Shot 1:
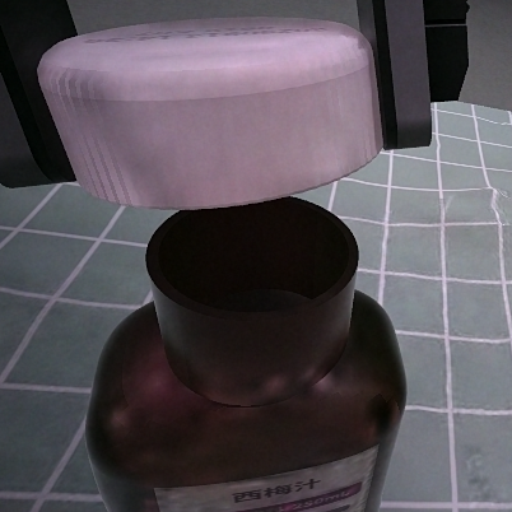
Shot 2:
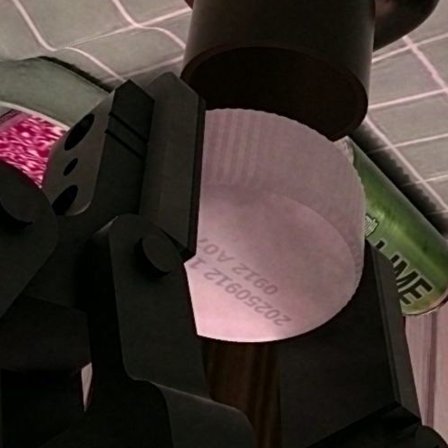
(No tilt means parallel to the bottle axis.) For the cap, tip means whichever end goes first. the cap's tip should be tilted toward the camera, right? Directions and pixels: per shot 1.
no
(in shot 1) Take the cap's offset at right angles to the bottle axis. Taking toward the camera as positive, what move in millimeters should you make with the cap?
-1.8 mm
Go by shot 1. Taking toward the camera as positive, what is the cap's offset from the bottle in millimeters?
1.8 mm
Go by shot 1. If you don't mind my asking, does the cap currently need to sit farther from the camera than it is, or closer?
farther
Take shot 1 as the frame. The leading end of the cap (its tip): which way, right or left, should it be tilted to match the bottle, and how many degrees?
Left, 10°
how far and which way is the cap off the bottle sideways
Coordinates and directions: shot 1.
1.9 mm left
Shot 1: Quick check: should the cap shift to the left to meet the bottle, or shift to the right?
It should shift to the right.
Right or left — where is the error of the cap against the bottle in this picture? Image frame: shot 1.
Left
